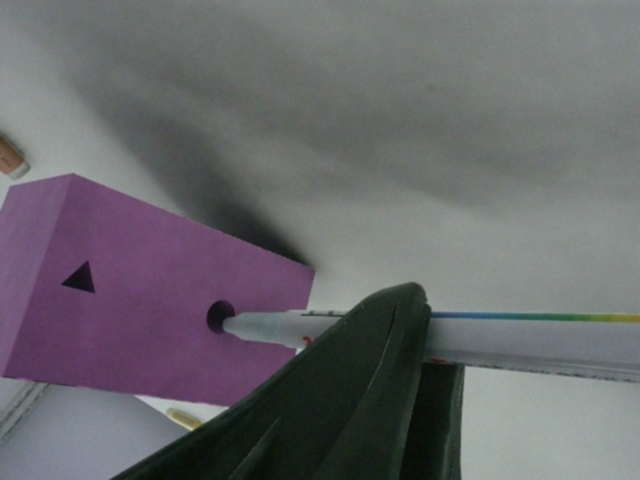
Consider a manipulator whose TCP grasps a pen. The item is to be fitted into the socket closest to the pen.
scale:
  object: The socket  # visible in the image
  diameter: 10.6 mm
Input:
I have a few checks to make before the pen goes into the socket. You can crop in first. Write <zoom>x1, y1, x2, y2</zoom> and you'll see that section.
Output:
<zoom>190, 260, 310, 380</zoom>
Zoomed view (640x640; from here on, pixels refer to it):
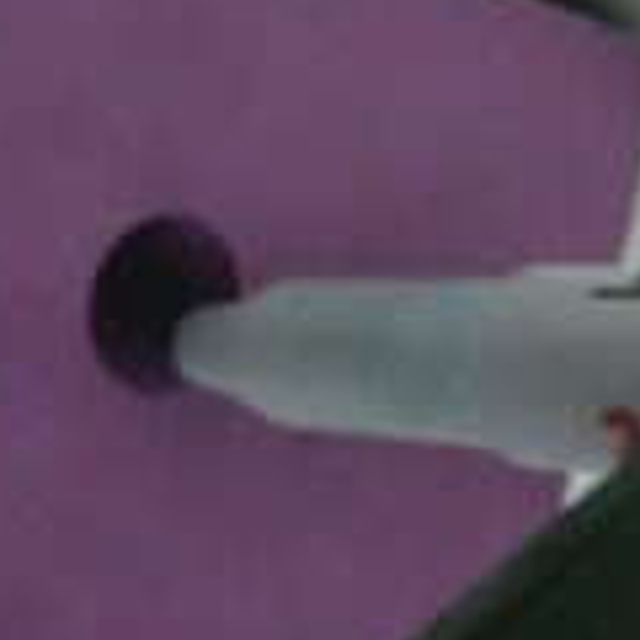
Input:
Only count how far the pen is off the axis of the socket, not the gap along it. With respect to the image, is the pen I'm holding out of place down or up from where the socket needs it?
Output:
down
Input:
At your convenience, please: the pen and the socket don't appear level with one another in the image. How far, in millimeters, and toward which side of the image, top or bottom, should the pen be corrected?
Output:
Toward the top, 2.3 mm
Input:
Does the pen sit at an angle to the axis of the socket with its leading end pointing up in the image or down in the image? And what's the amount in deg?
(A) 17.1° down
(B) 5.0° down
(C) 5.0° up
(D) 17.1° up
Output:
B
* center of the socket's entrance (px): x=165, y=304
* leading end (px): x=165, y=344
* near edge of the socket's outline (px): x=90, y=288
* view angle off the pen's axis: 34.0°
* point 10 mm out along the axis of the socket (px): x=267, y=324
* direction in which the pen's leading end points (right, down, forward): [-0.70, 0.08, 0.71]
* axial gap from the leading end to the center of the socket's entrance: 0.0004 m
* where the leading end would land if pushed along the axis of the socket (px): x=162, y=343
